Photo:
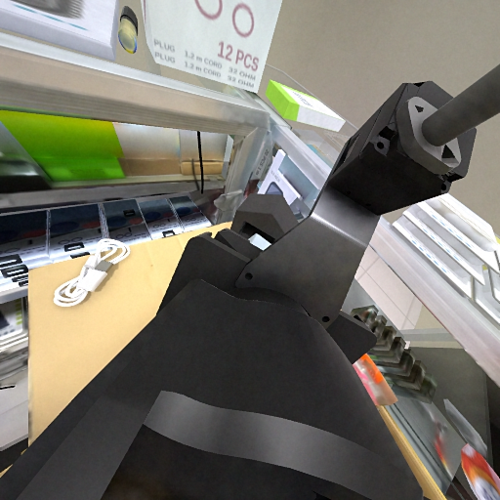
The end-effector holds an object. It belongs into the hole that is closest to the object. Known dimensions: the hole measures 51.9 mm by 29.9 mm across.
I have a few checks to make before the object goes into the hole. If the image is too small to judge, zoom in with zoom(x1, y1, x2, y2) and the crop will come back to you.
zoom(230, 190, 330, 290)
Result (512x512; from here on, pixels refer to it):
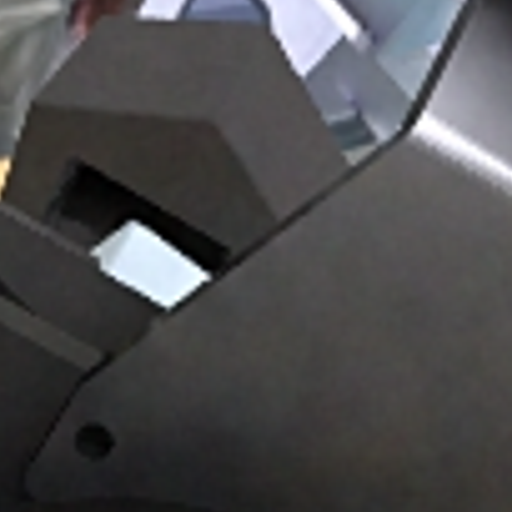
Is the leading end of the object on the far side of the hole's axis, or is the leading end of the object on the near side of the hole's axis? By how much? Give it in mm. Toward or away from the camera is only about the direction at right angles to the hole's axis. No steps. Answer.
far side, 1 mm
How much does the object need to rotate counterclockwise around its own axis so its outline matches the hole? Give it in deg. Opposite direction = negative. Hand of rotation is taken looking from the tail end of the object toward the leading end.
13
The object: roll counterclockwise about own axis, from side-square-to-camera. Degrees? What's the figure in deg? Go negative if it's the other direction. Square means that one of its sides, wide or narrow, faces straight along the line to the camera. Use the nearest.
-21
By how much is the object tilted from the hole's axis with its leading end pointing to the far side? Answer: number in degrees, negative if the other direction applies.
-10
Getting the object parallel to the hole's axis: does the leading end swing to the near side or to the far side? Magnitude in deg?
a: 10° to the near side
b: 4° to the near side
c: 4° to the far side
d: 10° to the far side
d
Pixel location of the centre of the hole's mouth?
(138, 242)
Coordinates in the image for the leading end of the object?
(183, 282)
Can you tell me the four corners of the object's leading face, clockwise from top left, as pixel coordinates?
(94, 246), (136, 215), (276, 320), (223, 340)
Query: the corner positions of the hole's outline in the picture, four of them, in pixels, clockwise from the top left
(69, 152), (251, 261), (199, 320), (38, 225)
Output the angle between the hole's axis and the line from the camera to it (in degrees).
48°
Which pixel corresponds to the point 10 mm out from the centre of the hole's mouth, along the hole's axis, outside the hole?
(124, 267)
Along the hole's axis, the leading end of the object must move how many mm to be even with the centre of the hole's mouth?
5 mm
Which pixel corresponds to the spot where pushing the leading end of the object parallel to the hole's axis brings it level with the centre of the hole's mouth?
(189, 270)
